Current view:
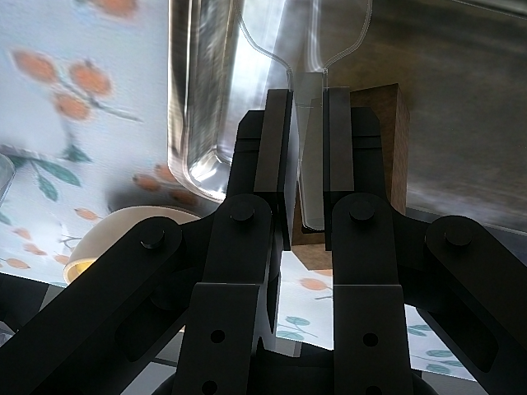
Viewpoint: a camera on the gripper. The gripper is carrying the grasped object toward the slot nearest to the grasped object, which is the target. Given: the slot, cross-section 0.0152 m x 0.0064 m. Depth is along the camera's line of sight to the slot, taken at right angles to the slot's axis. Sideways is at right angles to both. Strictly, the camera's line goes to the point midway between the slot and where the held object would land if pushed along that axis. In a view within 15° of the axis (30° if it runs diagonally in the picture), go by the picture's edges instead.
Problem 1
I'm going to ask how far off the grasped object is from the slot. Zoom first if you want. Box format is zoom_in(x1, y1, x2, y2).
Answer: zoom_in(230, 130, 370, 270)
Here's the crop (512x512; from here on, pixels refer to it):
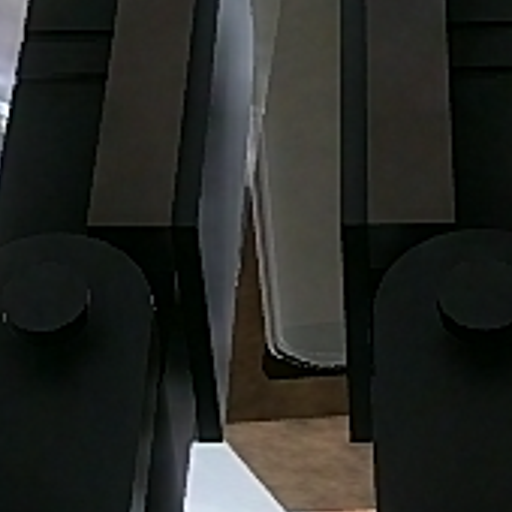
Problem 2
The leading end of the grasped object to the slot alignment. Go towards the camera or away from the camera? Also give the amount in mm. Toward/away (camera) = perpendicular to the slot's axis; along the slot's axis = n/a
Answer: Away, 3.1 mm
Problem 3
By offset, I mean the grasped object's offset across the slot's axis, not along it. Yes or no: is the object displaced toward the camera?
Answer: Yes
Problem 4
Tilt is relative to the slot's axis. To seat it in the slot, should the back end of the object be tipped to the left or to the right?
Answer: left
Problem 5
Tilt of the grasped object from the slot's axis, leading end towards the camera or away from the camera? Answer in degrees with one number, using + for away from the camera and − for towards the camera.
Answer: 13.6
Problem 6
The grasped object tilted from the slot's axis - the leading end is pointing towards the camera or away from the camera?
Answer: Away
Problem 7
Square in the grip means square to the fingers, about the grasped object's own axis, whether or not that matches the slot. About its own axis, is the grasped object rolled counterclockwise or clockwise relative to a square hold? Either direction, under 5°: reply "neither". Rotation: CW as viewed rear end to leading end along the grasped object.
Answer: neither
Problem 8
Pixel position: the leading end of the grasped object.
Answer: (324, 364)
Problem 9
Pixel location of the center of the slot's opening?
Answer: (332, 348)
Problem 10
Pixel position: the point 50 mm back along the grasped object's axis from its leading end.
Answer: (305, 81)
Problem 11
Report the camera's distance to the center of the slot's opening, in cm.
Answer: 22.2 cm
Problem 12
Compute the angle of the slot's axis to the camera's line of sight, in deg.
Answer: 37.0°
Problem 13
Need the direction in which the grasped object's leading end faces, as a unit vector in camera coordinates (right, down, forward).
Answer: [0.11, 0.50, 0.86]
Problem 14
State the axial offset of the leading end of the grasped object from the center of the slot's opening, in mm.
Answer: 2.7 mm
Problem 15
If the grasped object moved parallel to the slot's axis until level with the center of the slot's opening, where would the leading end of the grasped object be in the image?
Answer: (334, 377)
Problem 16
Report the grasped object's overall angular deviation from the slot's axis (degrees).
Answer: 19.5°
